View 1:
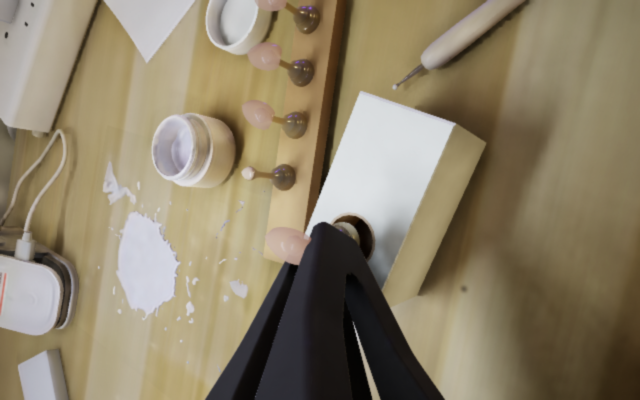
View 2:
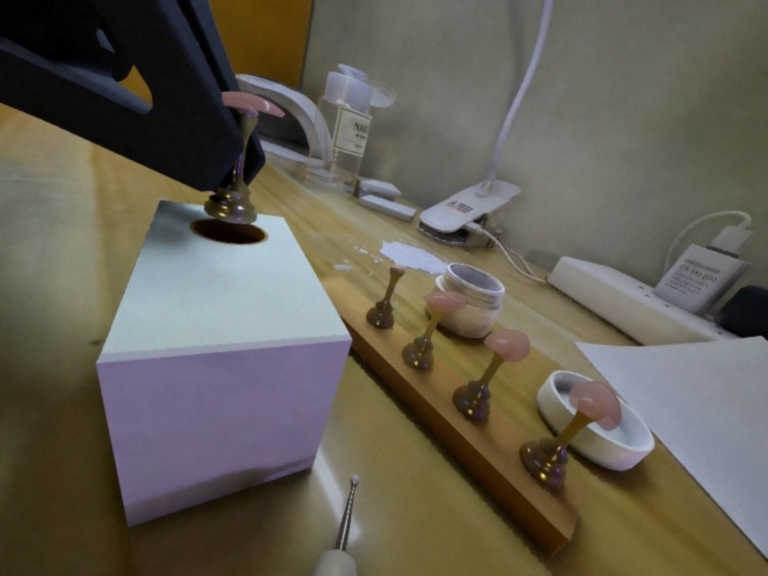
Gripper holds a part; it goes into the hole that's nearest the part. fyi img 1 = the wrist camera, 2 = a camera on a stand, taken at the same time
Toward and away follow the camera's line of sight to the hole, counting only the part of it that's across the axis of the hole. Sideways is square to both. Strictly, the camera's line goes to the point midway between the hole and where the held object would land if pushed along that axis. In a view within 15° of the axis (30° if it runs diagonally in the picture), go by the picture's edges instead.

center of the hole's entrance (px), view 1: (349, 240)
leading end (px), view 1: (344, 241)
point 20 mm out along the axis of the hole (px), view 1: (313, 244)
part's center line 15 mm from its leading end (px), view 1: (313, 244)
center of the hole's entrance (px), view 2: (231, 230)
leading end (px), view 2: (230, 215)
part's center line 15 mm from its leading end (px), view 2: (239, 150)
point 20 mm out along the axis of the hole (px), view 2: (236, 144)
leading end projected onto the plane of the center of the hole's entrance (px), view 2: (230, 230)
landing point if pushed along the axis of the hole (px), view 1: (350, 240)

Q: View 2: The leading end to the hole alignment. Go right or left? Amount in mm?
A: right, 0.3 mm

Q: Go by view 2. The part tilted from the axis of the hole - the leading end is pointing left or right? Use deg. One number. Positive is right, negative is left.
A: -3

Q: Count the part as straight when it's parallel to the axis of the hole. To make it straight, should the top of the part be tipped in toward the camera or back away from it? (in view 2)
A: It should be tipped 2 degrees in toward the camera.

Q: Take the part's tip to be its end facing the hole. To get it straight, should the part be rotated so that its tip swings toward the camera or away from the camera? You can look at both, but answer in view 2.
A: Away from the camera

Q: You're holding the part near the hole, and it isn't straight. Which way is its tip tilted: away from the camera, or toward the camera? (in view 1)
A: toward
